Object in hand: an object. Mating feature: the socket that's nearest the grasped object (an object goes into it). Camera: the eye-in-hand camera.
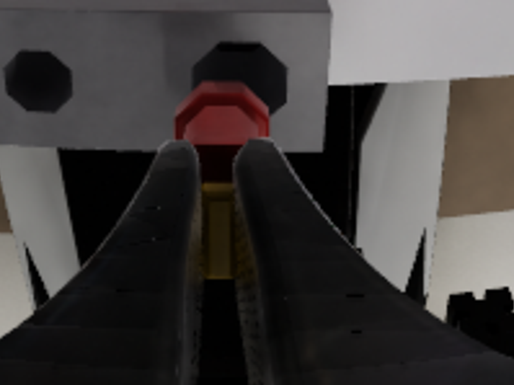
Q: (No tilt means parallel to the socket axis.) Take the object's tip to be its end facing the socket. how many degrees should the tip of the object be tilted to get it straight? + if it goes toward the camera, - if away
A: +13°
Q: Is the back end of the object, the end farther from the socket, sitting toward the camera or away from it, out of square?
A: Toward the camera
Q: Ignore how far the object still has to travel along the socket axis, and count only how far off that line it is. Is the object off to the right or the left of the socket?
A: It's off to the left.
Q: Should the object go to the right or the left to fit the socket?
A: It should go to the right.
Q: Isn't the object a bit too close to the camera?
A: No
